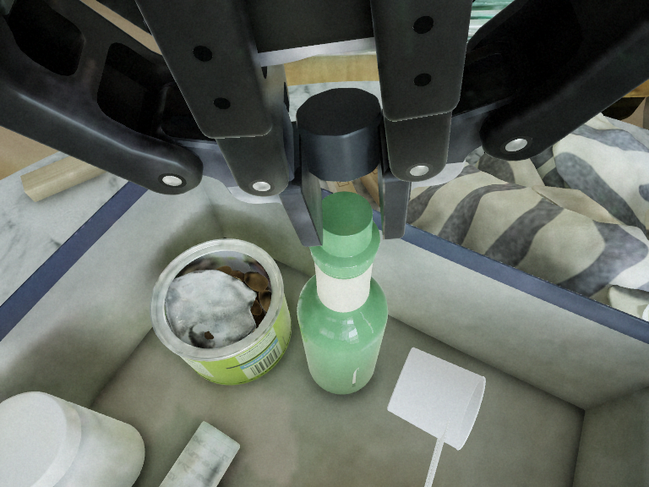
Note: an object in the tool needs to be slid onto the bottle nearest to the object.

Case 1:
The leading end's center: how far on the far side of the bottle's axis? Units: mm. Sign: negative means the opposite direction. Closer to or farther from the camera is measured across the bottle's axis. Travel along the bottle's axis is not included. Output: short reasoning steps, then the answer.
Leading end at x=343, y=156, bottle at x=344, y=212
Gap along the axis ≈ 30.7 mm
Pushed straight on, it lands at x=342, y=220
Its miss has a component of 7.9 px closer to the camera
Scale that way ≈ 2.28 px/mm
Offset = 7.9 / 2.28 = 3.5 mm
So: -3.5
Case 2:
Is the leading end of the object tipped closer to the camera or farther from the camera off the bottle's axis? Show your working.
If it were straight, the object would be seen about 45° from end-on
It's seen about 52° from end-on
Its rear end leans 52 - 45 = 7° farther from the camera, so its leading end points closer to the camera
So: closer
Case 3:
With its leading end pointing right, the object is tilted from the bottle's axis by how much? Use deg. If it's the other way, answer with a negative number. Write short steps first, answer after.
Leading end at x=343, y=156
10 mm back along its center line: x=339, y=126
If it were straight, that would be at x=343, y=128
The difference has a component of 4.6 px left
At about 3.79 px/mm, that's 4.6 / 3.79 = 1.2 mm
Its rear end leans asin(1.2 / 10) = 7° that way, so its leading end points right
So: 7
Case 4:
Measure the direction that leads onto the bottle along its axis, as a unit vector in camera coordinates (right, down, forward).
[0.03, 0.55, 0.84]
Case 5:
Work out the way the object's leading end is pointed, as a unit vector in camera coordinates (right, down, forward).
[0.15, 0.63, 0.76]
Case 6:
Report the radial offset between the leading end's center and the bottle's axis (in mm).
3.5
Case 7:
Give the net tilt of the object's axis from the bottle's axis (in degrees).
9
